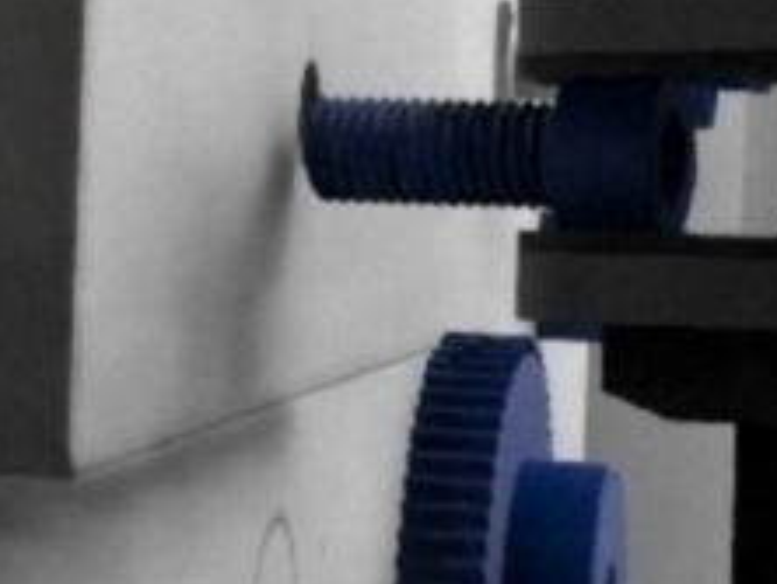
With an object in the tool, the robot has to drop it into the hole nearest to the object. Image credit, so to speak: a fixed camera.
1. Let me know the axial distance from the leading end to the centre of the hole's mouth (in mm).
2.9 mm
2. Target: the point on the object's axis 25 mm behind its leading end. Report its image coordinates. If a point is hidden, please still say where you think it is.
x=635, y=157
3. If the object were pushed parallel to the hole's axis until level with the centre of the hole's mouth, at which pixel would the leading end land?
x=285, y=147
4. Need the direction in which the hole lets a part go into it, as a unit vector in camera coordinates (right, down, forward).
[-0.96, -0.04, 0.29]
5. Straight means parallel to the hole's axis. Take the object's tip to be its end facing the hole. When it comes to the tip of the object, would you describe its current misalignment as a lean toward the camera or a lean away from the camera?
Away
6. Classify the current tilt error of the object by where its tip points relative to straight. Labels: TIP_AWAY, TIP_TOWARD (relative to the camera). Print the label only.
TIP_AWAY
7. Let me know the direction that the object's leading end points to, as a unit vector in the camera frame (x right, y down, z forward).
[-0.89, -0.02, 0.46]
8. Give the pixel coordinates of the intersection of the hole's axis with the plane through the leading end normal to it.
x=345, y=118
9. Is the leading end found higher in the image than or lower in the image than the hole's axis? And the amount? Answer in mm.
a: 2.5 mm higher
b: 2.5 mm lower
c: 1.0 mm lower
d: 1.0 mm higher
b
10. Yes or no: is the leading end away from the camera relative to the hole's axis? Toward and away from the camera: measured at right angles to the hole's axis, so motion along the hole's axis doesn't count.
no
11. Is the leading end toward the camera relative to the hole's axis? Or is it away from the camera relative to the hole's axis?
toward
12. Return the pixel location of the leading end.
x=322, y=149
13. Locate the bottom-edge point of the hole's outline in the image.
x=307, y=173
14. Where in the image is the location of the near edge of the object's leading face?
x=302, y=148
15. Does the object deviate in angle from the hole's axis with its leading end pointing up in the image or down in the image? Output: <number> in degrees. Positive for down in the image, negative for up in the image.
0.7
